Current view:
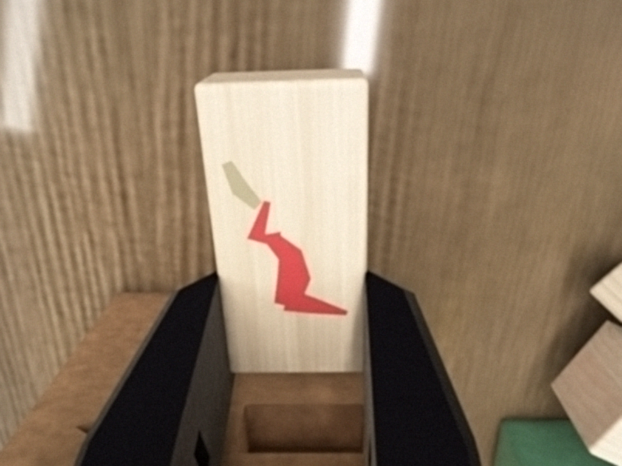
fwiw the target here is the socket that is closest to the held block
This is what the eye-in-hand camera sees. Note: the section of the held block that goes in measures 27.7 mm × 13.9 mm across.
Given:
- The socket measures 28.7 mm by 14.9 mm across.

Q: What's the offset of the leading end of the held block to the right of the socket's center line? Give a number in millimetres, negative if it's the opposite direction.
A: -0.2
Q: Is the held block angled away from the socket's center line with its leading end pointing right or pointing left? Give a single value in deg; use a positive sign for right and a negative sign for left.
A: 1
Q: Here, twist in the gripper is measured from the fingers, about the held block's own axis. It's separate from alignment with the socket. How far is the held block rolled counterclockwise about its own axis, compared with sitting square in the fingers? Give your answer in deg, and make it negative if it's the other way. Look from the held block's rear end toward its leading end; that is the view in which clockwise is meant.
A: 1
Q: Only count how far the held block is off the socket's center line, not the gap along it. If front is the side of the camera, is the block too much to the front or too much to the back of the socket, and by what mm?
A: Too much to the back, 1.9 mm.
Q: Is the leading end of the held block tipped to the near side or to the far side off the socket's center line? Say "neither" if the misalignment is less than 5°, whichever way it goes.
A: neither
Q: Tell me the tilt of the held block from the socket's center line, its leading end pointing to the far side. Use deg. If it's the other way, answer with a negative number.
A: 1
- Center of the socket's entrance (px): (303, 427)
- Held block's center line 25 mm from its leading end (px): (293, 248)
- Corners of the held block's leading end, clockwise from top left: (240, 334), (362, 333), (366, 373), (229, 375)
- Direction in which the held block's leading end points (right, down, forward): [0.04, 0.91, 0.41]
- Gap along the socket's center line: 18.9 mm
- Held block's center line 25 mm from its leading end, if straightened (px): (295, 247)
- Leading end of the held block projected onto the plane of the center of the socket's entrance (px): (301, 420)
